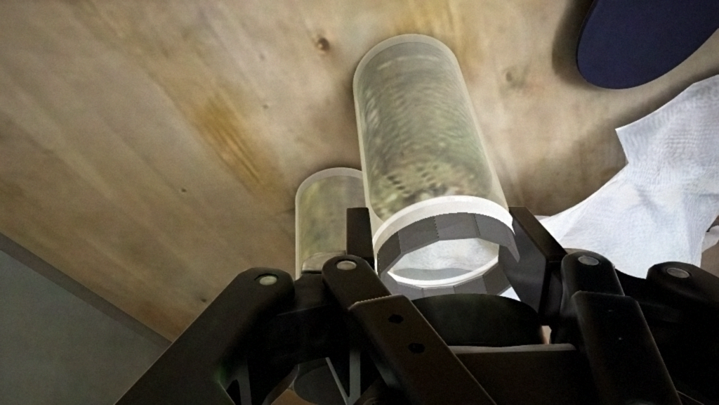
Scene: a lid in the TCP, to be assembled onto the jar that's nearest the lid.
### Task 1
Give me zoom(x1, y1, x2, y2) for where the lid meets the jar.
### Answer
zoom(300, 65, 640, 405)
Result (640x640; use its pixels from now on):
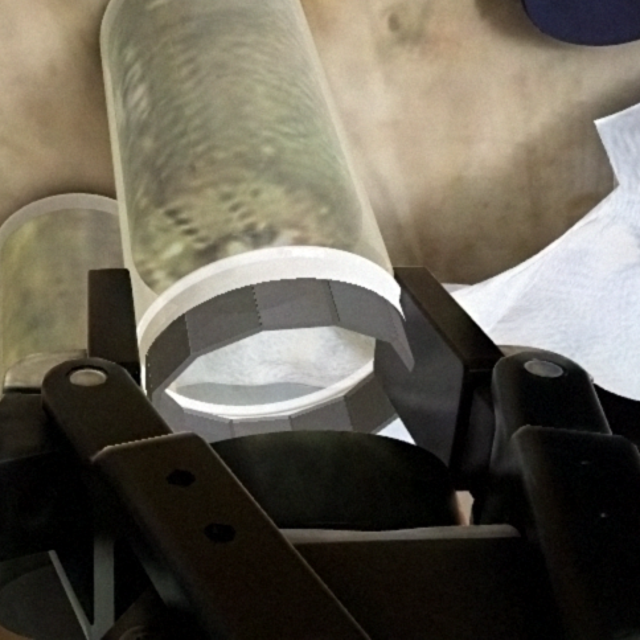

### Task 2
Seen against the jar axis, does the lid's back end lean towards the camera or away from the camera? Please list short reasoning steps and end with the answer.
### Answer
Leading end at (280,500)
10 mm back along its center line: (289,565)
If it were straight, that would be at (294,562)
The difference has a component of 2.5 px away from the camera
At about 2.77 px/mm, that's 2.5 / 2.77 = 0.9 mm
Its back end leans asin(0.9 / 10) = 5° that way, so its leading end points towards the camera
Answer: Away

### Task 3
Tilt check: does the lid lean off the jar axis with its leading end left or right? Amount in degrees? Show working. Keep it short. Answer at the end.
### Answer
Leading end at (280,500)
10 mm back along its center line: (289,565)
If it were straight, that would be at (294,562)
The difference has a component of 6.1 px left
At about 6.89 px/mm, that's 6.1 / 6.89 = 0.9 mm
Its back end leans asin(0.9 / 10) = 5° that way, so its leading end points right
Answer: 5° right

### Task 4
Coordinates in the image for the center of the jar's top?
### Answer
(283,404)

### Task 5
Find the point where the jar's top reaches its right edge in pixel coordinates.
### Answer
(419,375)

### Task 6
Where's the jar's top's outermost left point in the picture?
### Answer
(151,431)

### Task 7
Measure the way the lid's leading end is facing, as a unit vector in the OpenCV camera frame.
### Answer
[-0.03, -0.82, 0.57]

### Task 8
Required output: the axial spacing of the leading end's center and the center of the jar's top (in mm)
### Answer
16.5

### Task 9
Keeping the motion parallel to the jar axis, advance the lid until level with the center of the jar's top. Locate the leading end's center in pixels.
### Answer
(259,408)

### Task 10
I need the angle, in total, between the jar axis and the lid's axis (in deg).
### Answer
7
